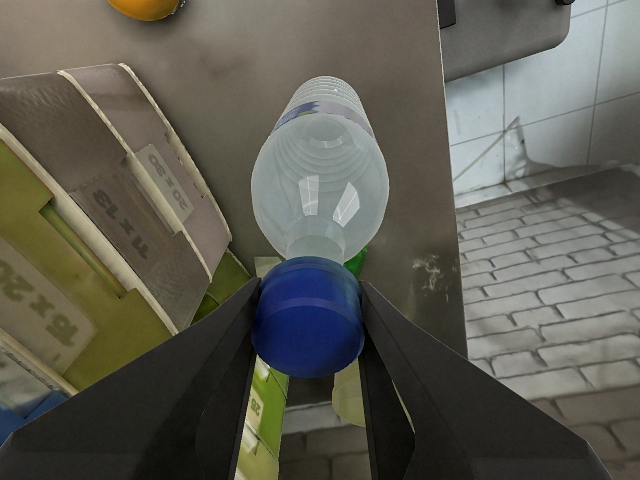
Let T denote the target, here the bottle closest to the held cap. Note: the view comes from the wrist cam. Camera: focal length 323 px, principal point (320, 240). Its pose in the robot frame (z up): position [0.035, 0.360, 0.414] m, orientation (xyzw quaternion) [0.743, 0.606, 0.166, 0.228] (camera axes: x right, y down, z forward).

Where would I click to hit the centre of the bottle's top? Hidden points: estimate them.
(314, 259)
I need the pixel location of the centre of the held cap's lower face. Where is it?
(310, 298)
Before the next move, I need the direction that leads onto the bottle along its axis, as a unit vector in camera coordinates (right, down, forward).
[0.03, -0.54, 0.84]
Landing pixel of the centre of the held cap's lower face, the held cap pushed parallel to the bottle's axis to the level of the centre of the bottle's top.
(314, 245)
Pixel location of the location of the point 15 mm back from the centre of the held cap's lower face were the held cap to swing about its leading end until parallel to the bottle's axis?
(307, 333)
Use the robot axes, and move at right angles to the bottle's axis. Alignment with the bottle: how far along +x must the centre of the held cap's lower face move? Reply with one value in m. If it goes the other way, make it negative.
+0.0075
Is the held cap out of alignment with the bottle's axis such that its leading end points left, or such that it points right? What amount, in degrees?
1 degree left
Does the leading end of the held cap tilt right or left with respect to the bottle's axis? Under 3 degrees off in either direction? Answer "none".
none
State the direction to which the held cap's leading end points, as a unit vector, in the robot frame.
[0.03, -0.03, -1.00]
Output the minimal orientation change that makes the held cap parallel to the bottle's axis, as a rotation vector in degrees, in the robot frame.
[2, 2, 0]
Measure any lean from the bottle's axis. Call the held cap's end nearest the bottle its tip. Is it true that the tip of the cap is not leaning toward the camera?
Yes
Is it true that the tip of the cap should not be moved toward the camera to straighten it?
No
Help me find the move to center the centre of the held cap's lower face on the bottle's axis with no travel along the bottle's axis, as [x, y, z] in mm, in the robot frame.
[7.5, -1.4, 0.0]
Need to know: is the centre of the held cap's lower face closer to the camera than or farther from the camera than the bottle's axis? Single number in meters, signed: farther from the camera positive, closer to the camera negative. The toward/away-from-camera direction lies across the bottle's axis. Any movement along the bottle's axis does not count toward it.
-0.0076
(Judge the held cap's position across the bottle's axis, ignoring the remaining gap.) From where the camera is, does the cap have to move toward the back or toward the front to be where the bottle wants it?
back
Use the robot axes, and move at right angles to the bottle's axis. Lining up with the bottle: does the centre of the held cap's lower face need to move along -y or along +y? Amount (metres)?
0.0014 m -y
